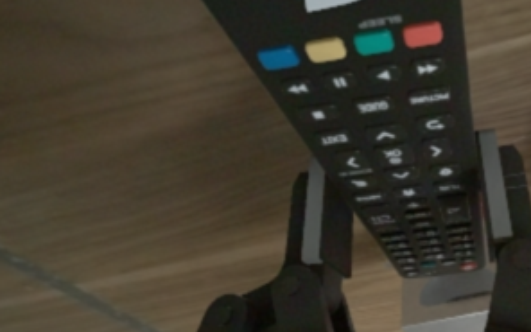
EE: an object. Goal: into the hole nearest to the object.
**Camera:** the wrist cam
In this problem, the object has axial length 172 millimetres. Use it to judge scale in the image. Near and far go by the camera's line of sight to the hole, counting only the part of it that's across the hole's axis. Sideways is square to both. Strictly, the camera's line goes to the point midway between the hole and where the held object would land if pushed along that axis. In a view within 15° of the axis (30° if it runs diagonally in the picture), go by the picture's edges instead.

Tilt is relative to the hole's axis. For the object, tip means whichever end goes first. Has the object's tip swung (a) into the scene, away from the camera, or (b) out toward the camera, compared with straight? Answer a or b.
a
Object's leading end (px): (443, 265)
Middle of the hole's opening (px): (458, 285)
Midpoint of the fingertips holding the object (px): (409, 167)
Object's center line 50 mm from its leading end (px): (427, 218)
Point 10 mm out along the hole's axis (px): (453, 275)
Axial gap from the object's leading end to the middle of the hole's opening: 22 mm
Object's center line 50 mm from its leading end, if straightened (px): (408, 202)
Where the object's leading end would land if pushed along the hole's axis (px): (455, 286)
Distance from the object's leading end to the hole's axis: 2 mm
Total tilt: 15.2 degrees
